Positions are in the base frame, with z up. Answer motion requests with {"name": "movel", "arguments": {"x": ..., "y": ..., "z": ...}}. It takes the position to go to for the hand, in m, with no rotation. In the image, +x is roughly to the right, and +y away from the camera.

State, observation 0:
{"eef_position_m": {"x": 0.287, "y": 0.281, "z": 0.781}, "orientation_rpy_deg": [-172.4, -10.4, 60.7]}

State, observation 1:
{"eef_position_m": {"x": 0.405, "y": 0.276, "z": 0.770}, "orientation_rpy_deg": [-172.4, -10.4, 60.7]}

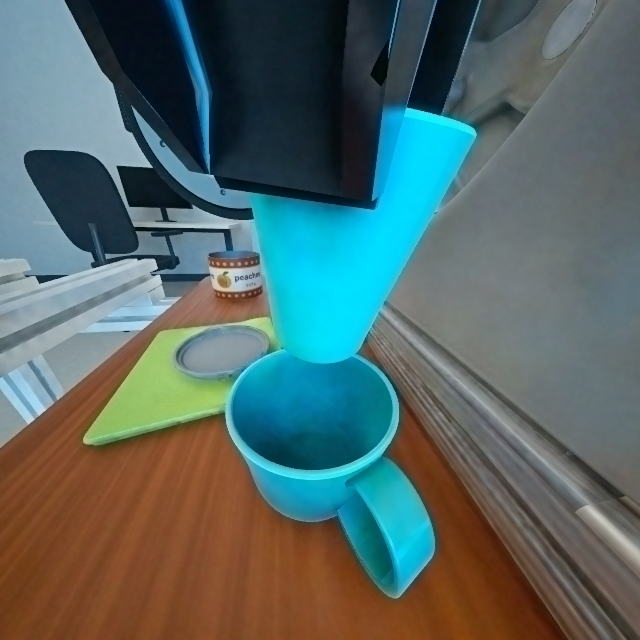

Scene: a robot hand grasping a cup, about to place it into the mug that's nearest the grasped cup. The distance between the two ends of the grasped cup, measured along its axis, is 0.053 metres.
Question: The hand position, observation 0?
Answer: {"x": 0.287, "y": 0.281, "z": 0.781}

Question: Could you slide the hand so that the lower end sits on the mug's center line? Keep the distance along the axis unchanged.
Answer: {"name": "movel", "arguments": {"x": 0.403, "y": 0.270, "z": 0.770}}

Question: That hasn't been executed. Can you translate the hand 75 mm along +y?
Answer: {"name": "movel", "arguments": {"x": 0.405, "y": 0.351, "z": 0.770}}

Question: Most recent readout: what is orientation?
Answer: [-172.4, -10.4, 60.7]
